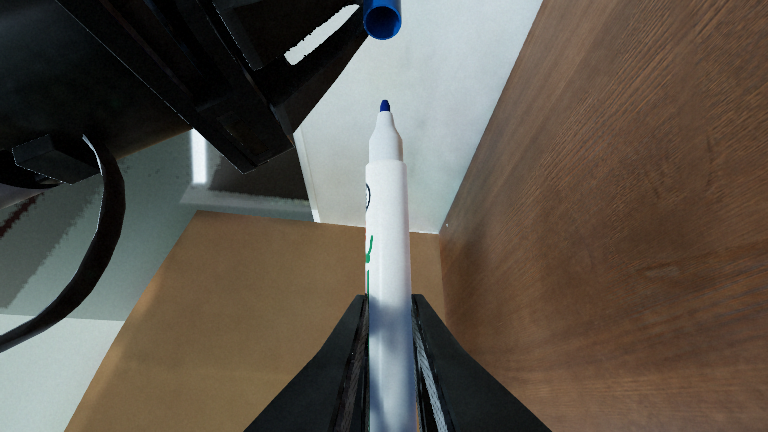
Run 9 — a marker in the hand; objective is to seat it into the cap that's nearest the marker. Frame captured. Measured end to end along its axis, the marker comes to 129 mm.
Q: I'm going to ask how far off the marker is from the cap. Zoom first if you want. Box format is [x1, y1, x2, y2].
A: [280, 0, 480, 200]
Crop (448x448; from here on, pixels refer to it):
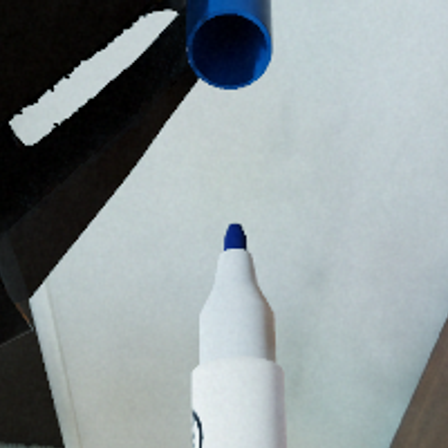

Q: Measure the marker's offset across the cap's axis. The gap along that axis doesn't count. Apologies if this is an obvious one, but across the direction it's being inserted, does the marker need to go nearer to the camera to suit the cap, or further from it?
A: nearer

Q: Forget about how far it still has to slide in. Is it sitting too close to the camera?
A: No
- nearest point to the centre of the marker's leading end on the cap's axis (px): (229, 193)
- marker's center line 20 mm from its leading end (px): (237, 330)

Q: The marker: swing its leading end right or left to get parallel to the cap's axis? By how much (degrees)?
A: 1° right
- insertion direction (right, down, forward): [0.00, -0.96, 0.27]
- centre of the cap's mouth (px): (229, 51)
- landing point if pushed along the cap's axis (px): (234, 88)
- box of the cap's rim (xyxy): [191, 14, 267, 85]

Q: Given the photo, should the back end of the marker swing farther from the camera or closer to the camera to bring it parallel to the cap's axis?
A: closer
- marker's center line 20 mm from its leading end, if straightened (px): (235, 325)
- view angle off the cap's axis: 39°
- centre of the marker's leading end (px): (235, 223)
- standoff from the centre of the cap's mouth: 30 mm
